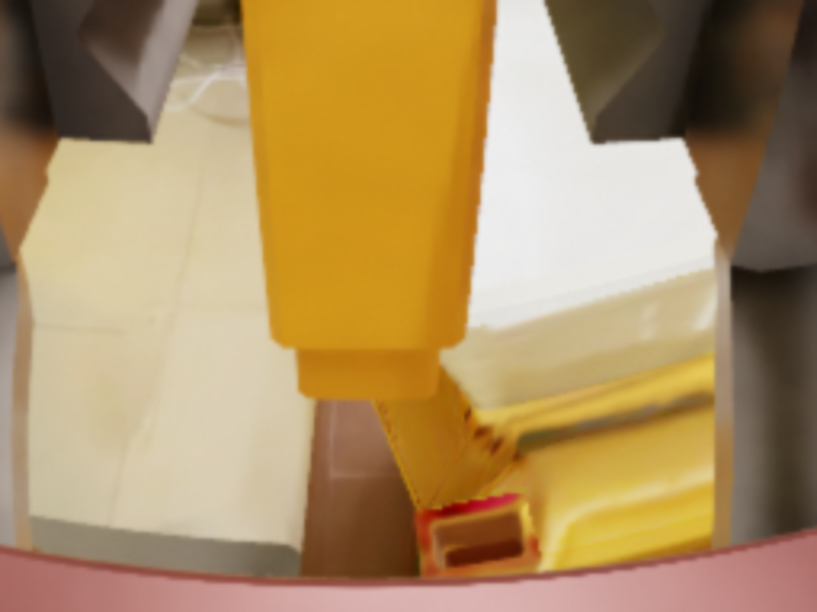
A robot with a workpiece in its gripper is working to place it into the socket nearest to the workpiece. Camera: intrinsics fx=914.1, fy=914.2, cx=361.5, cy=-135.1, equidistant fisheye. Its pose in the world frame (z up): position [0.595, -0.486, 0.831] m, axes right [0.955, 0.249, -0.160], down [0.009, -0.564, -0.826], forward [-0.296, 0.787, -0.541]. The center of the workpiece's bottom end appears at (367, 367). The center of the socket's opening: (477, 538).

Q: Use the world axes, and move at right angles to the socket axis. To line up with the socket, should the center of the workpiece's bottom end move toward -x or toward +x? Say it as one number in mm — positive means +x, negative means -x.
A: 14
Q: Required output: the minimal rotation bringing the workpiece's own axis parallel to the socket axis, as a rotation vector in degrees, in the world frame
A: [14, -6, 0]
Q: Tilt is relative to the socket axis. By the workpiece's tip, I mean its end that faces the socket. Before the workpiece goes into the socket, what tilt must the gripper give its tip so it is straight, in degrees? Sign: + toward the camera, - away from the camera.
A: -9.7°
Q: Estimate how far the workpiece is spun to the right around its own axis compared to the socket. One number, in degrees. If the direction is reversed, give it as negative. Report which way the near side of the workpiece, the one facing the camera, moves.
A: -3.7
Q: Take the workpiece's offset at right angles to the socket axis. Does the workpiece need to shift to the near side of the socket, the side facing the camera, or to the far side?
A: near
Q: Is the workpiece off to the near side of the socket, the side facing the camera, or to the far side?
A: far
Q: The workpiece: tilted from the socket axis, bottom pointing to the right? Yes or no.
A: no
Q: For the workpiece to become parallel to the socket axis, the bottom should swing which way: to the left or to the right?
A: right
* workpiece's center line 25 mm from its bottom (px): (368, 283)
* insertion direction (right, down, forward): [0.16, 0.83, 0.54]
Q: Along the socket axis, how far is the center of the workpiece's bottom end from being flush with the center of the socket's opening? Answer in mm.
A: Unclear when looking along the axis: about 106 to 137 mm. A look from the side would settle it.
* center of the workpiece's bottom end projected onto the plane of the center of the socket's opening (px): (431, 526)
